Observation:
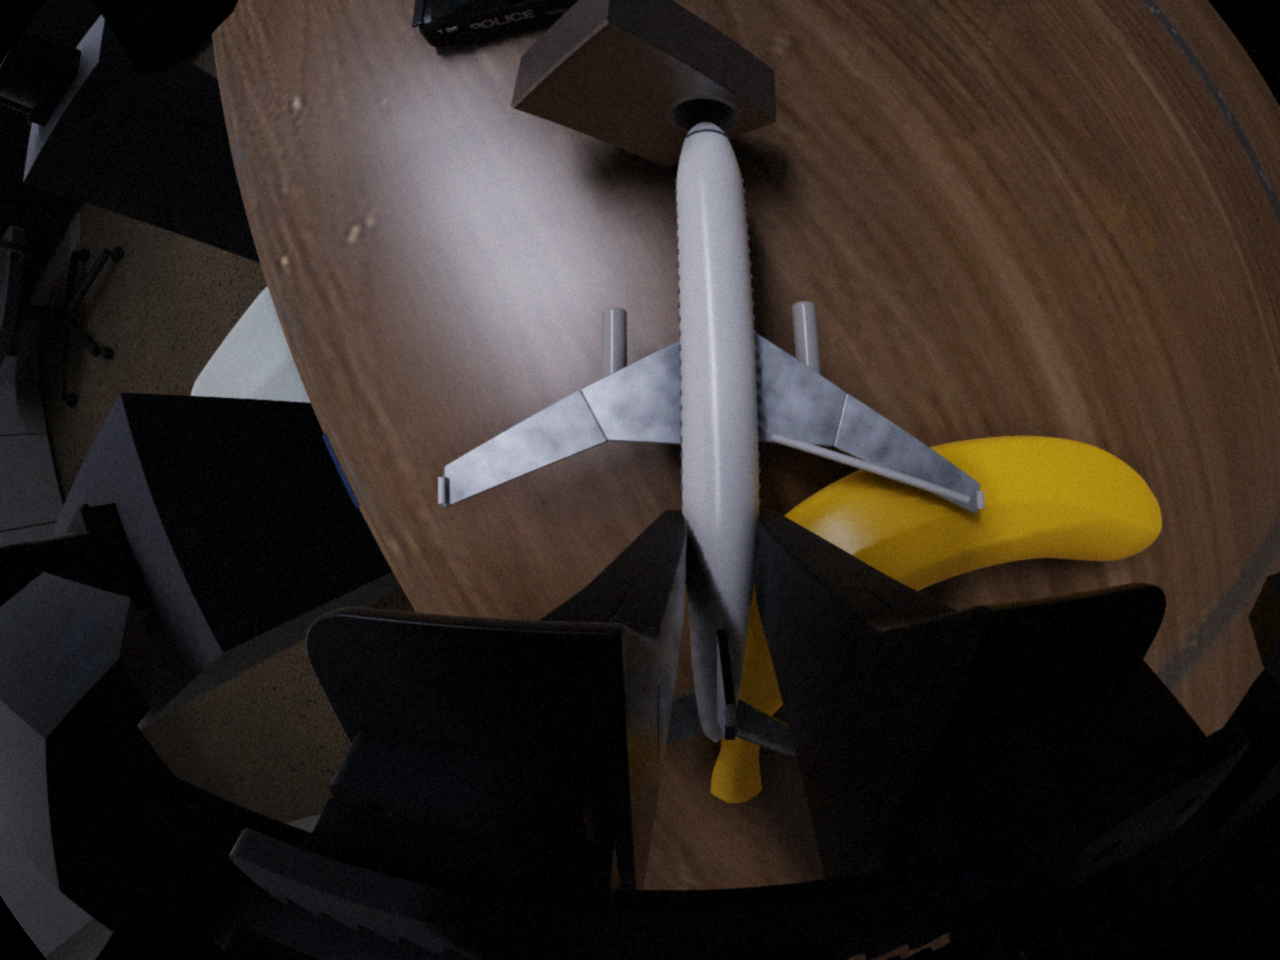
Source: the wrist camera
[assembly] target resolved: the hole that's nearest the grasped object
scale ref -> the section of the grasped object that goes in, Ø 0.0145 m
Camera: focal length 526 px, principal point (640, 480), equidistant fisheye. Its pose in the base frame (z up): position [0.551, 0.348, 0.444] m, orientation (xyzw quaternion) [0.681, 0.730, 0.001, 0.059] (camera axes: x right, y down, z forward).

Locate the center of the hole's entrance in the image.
(704, 116)
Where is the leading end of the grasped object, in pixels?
(705, 125)
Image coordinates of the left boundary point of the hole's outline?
(671, 115)
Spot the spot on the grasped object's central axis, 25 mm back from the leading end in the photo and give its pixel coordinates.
(711, 206)
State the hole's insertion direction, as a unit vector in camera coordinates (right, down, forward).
[0.06, -0.99, -0.09]
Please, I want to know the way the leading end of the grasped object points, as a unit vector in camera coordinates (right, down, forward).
[-0.01, -1.00, 0.02]
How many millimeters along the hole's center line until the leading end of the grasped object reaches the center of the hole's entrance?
2.6 mm
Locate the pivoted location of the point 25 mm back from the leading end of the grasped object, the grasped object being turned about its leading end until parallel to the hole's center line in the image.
(701, 211)
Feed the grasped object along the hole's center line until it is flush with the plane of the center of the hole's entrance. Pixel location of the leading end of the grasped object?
(705, 117)
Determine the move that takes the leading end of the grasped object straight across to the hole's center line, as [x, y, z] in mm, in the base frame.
[0.0, -0.2, 0.1]
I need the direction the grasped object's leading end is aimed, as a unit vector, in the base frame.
[-0.99, -0.09, -0.10]
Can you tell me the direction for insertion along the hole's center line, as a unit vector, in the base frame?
[-1.00, 0.00, 0.00]
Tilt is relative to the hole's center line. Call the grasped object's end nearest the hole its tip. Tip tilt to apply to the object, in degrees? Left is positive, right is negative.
-5°
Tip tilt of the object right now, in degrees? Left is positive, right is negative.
+5°
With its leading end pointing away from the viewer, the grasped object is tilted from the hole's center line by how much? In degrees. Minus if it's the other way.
6
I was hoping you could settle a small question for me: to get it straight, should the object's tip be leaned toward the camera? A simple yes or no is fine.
Yes
